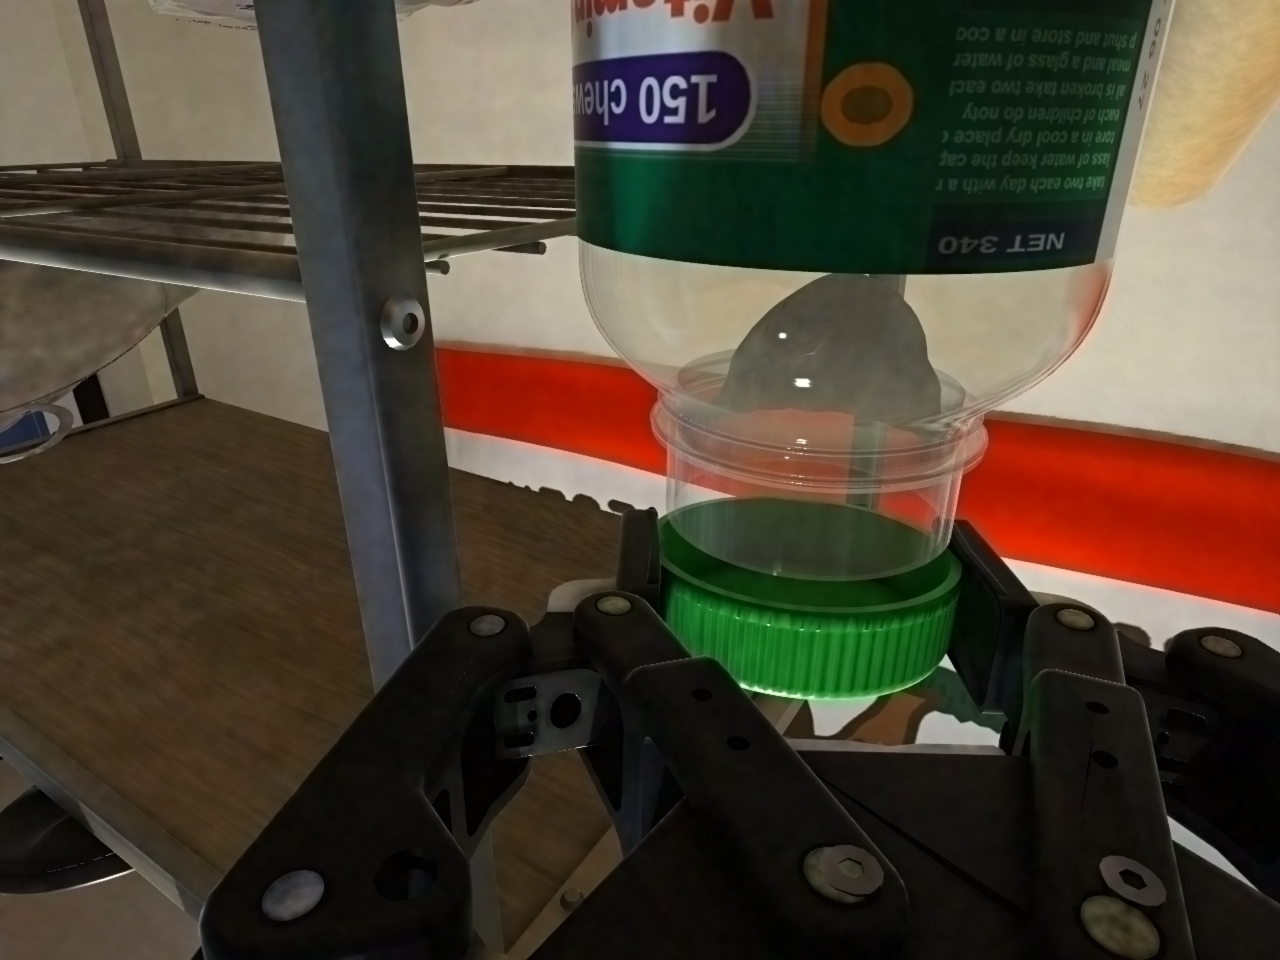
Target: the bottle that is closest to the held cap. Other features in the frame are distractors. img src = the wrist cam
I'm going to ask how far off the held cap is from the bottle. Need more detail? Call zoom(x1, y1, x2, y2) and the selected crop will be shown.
zoom(460, 250, 1050, 840)
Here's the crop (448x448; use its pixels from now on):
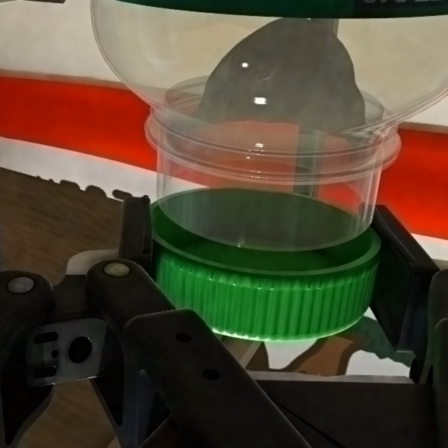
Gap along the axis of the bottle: 10.0 mm
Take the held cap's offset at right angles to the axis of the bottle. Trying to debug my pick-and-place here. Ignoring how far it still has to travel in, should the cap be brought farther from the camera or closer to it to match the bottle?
Closer
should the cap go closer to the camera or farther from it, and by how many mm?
closer to the camera, 6.2 mm
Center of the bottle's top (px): x=261, y=198
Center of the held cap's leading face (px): x=257, y=223
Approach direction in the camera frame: [0.00, -0.91, -0.40]
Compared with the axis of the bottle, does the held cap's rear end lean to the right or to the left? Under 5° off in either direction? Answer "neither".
neither
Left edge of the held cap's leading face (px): x=143, y=211
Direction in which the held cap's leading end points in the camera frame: [0.03, -0.95, -0.30]
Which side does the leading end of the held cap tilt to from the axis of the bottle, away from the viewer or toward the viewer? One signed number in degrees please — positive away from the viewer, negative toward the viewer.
7
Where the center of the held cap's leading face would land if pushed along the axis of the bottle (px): x=260, y=187
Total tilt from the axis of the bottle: 7°
